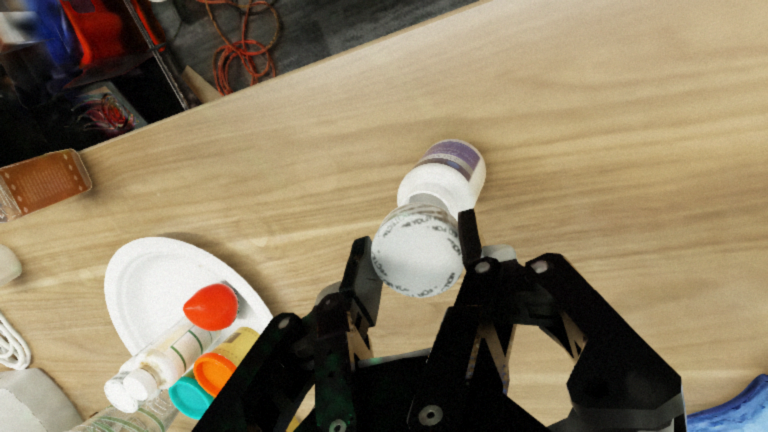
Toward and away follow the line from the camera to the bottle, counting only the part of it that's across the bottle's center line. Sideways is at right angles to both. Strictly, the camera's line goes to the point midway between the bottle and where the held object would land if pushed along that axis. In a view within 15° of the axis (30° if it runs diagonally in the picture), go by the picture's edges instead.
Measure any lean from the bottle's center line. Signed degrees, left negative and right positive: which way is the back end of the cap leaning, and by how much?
+6°
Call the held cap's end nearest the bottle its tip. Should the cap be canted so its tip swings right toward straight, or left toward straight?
Right
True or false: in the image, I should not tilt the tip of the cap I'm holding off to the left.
True
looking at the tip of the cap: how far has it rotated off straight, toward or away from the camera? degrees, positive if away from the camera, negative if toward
+6°
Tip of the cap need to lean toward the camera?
Yes
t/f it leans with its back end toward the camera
true
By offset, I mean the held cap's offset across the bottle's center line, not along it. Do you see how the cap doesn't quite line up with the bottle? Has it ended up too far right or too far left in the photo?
It's ended up too far right.
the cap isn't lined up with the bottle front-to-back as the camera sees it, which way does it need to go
back, away from the camera
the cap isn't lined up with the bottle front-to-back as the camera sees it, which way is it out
forward, toward the camera
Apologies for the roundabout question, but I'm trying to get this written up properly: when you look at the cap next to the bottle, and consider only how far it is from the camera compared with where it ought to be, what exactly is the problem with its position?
It's too close to the camera
